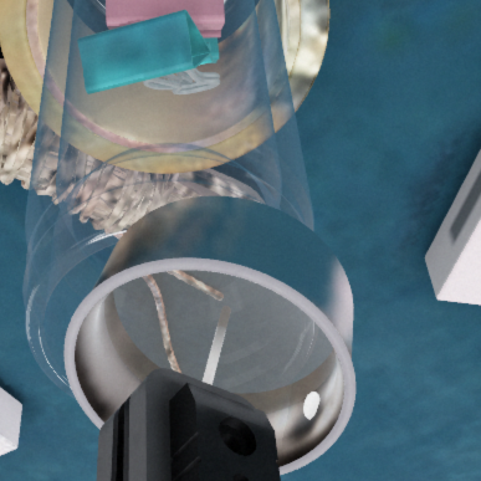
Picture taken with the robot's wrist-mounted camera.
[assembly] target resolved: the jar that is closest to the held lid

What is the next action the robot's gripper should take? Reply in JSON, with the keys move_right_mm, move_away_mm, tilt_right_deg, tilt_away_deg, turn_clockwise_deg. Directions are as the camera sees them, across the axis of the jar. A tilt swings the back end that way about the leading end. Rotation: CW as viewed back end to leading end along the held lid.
{"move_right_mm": -10.9, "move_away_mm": 16.1, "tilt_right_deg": 12, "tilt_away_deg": 7, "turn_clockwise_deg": 0}
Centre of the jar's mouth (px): (173,337)
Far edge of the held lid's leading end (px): (225,398)
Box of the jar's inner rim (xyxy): [42, 235, 302, 417]
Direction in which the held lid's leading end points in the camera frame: [0.17, -0.70, 0.69]
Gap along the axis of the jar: 8 mm
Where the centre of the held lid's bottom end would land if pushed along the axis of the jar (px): (224,277)
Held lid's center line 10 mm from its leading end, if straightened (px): (230,346)
